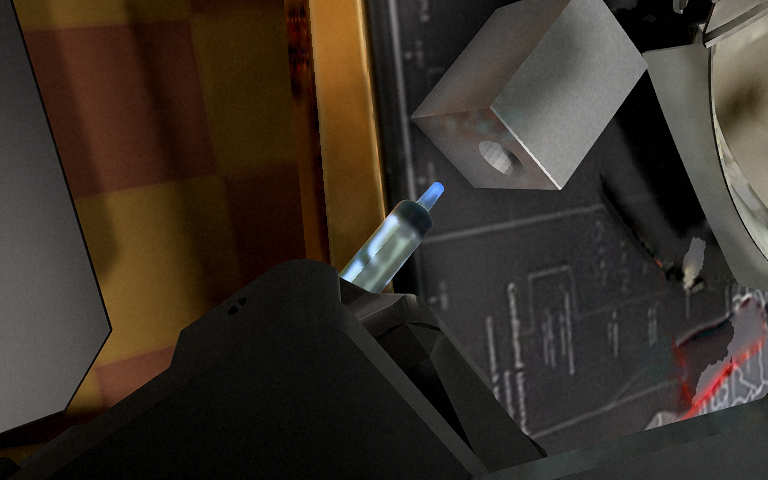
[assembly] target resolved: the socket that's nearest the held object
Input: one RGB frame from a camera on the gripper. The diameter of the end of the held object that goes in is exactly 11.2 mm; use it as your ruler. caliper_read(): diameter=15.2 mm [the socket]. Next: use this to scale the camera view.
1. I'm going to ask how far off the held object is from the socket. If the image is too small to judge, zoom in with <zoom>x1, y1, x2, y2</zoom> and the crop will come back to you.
<zoom>230, 30, 560, 360</zoom>
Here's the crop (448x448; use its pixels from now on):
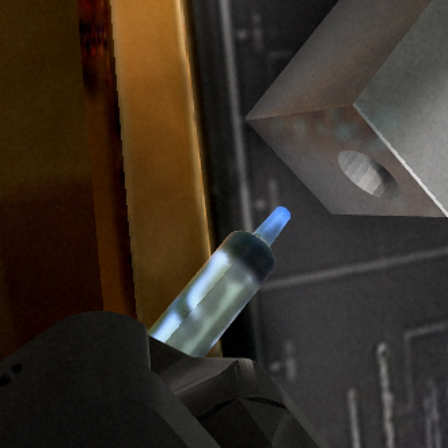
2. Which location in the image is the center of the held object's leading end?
(284, 211)
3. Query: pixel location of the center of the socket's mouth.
(368, 175)
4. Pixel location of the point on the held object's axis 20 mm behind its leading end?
(230, 277)
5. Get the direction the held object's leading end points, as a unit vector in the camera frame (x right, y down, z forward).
[0.57, -0.69, 0.46]
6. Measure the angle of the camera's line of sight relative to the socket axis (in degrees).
65
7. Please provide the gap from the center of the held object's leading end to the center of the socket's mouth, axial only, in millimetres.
18
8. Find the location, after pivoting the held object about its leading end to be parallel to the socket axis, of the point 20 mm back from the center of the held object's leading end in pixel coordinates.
(227, 286)
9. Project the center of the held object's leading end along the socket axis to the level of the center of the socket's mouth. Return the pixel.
(332, 148)
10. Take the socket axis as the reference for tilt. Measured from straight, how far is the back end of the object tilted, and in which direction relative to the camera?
13°, toward the camera
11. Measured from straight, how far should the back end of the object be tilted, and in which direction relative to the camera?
13°, away from the camera
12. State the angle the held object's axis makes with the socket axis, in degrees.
13
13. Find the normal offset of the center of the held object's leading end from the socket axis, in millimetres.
9
